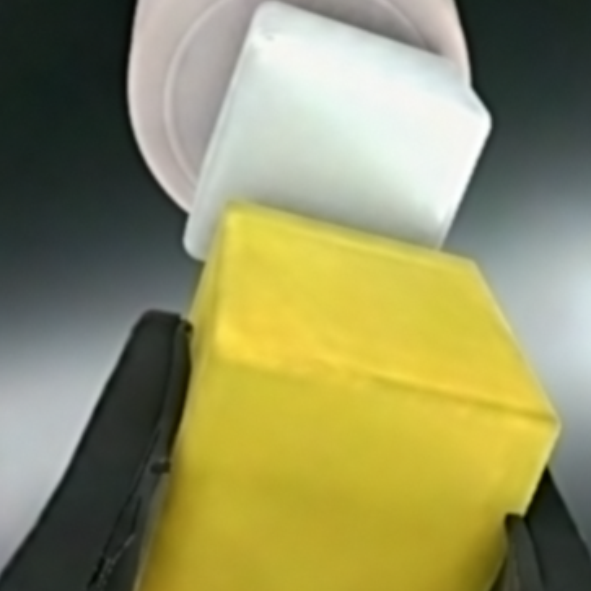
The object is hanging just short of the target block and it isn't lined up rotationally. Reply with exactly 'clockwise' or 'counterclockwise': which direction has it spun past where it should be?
counterclockwise
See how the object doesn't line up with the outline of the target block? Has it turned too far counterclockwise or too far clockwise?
counterclockwise
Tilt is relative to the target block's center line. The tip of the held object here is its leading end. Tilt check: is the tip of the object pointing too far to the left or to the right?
left
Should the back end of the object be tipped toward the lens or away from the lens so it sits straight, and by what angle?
Away from the lens, 2.7°
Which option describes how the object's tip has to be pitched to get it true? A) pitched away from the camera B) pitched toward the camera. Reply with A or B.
B
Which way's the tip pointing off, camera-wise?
Away from the camera.
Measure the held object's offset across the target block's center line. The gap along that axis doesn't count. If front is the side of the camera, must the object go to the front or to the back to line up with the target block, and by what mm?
To the front, 20.4 mm.
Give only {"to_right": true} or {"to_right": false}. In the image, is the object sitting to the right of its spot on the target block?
{"to_right": false}
